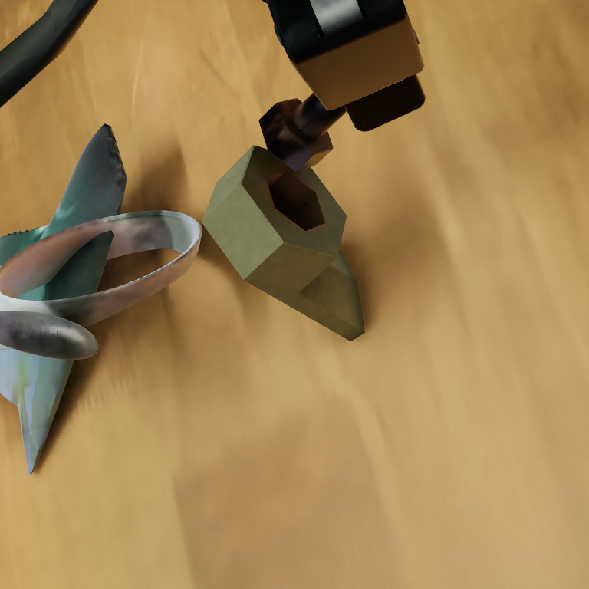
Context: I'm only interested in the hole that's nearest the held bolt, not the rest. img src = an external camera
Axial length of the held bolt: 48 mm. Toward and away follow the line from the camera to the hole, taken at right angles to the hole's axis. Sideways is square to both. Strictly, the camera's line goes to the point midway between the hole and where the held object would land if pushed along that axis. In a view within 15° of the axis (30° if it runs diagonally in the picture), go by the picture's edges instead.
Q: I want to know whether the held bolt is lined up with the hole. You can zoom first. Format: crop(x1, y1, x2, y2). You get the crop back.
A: crop(160, 50, 370, 260)
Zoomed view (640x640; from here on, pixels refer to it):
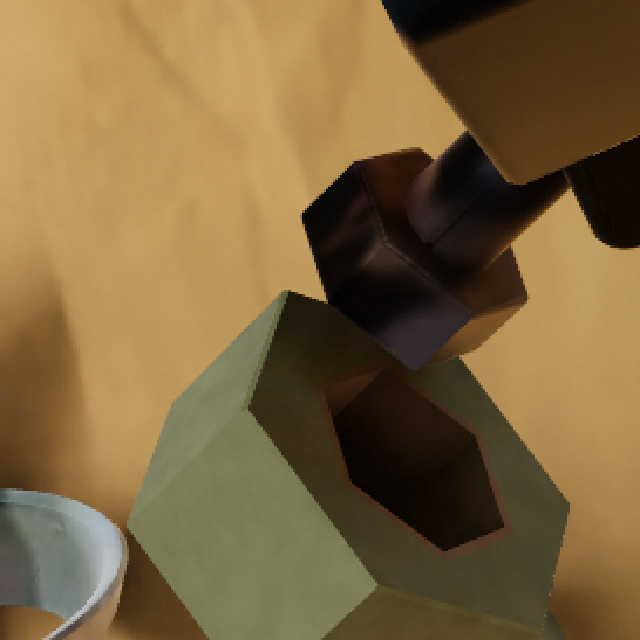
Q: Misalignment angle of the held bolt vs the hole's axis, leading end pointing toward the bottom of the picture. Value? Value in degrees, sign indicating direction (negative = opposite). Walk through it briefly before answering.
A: Leading end at (380, 290)
10 mm back along its center line: (443, 230)
If it were straight, that would be at (442, 229)
The difference has a component of 1.6 px toward the bottom of the picture
At about 10.09 px/mm, that's 1.6 / 10.09 = 0.2 mm
Its back end leans asin(0.2 / 10) = 1° that way, so its leading end points toward the top of the picture
Answer: -1
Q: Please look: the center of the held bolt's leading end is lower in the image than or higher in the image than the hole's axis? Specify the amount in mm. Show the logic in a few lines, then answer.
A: Leading end at (380, 290), hole at (414, 458)
Gap along the axis ≈ 6.7 mm
Pushed straight in, it lands at (340, 330)
Its miss has a component of 143.5 px toward the top of the picture
Scale that way ≈ 9.91 px/mm
Offset = 143.5 / 9.91 = 14.5 mm
Answer: 14.5 mm higher
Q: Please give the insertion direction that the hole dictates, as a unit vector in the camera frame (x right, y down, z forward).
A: [-0.61, 0.55, 0.57]
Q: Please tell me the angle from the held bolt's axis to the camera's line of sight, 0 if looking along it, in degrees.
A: 60
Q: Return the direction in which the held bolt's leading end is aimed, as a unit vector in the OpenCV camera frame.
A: [-0.63, 0.54, 0.55]
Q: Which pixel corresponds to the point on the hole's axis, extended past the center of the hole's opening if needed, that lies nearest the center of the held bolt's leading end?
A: (455, 419)
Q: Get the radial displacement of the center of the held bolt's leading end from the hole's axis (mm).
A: 16.0
